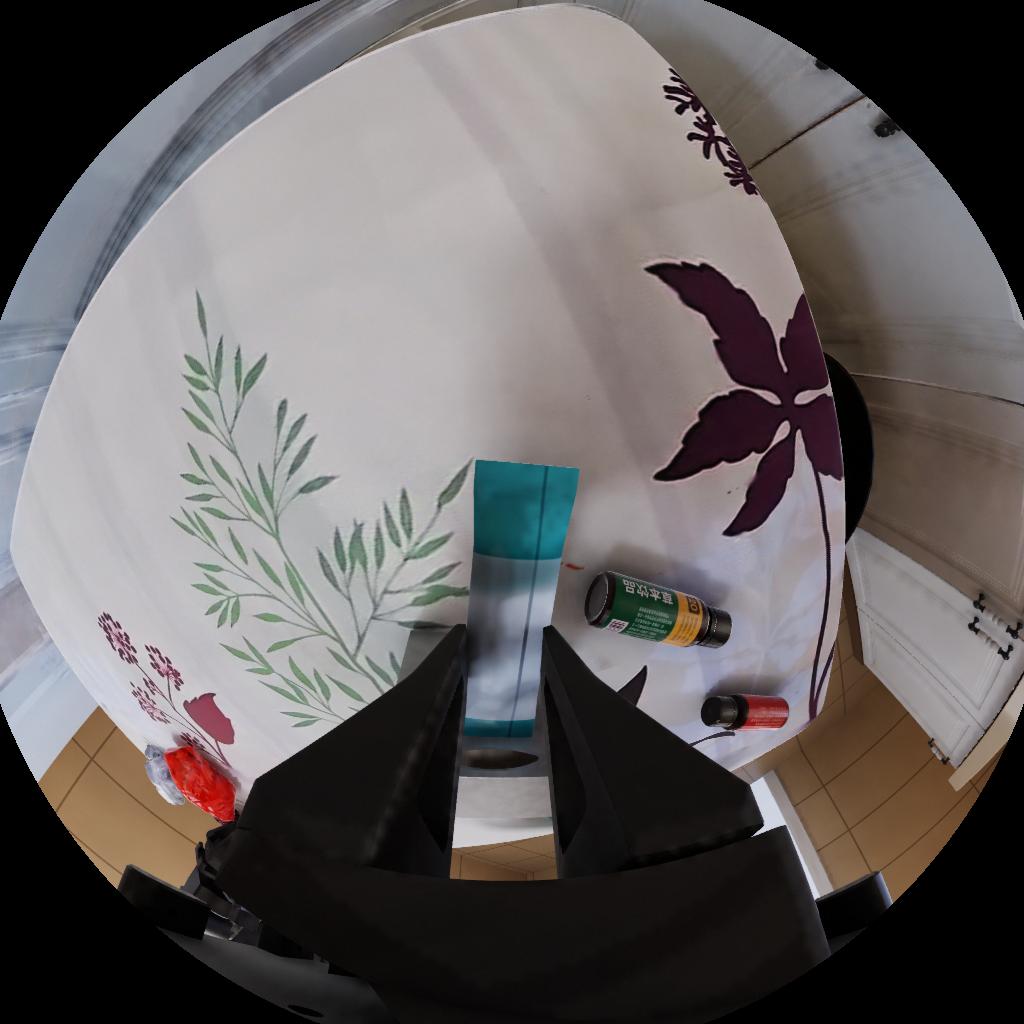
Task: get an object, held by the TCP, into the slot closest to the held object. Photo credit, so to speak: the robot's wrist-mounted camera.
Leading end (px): (495, 736)
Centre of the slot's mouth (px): (493, 759)
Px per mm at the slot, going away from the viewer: 2.4
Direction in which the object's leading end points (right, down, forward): [-0.10, 0.96, 0.27]
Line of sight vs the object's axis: 40 degrees
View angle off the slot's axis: 32 degrees
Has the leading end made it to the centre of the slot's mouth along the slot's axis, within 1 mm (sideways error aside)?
Yes
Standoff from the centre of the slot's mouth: 1 mm
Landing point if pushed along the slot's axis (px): (495, 737)
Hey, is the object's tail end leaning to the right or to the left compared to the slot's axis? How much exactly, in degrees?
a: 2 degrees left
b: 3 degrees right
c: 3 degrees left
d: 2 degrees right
d
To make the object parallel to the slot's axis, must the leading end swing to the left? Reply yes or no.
No
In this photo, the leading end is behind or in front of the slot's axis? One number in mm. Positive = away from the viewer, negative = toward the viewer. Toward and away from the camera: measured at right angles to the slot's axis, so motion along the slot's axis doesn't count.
10
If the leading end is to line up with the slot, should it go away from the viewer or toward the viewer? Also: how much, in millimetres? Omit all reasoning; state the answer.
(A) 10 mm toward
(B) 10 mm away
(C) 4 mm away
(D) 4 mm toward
A
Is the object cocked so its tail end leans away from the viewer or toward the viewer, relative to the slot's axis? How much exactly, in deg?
4 degrees away
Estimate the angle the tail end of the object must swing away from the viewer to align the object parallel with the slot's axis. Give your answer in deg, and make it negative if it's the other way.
-4
